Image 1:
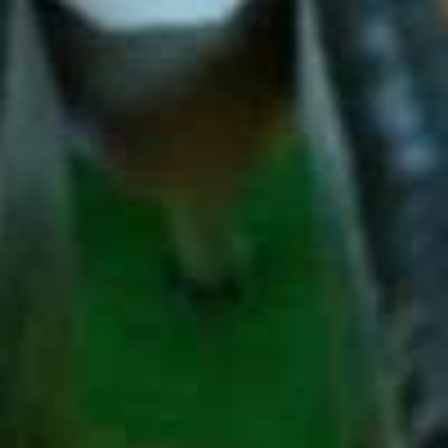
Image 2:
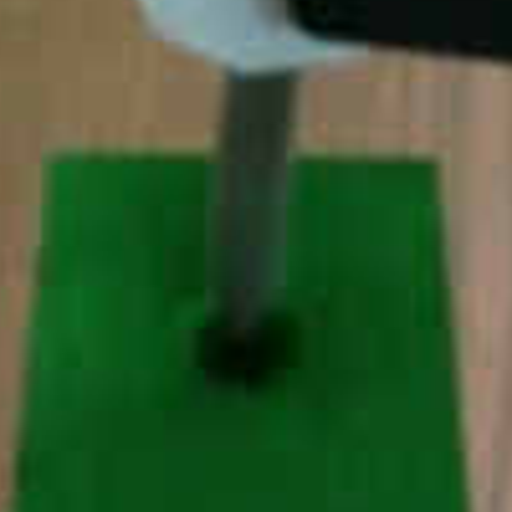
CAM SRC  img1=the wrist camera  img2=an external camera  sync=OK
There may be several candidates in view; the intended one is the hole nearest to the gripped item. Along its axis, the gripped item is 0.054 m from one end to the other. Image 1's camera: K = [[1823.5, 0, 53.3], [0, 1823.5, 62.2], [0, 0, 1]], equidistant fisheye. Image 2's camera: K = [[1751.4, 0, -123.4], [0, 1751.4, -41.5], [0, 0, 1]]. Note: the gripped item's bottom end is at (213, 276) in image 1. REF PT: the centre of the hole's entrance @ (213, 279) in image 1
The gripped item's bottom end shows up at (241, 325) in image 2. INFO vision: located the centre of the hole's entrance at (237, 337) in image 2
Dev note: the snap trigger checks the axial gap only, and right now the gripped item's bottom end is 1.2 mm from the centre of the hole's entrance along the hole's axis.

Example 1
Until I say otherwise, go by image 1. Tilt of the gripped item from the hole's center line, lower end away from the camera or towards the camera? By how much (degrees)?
away, 4°
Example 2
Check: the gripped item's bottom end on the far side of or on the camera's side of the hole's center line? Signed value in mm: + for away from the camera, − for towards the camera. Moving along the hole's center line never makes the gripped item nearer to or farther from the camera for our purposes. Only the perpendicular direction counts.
-0.3
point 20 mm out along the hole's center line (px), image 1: (192, 161)
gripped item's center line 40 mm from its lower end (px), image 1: (175, 32)
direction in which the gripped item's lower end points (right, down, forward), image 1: [0.13, 0.45, 0.88]
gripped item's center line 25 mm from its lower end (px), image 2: (259, 66)
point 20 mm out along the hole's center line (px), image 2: (232, 146)
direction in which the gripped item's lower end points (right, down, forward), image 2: [0.10, 0.73, 0.68]
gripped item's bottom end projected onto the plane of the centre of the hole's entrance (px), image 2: (241, 336)
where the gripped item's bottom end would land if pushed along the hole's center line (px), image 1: (214, 283)
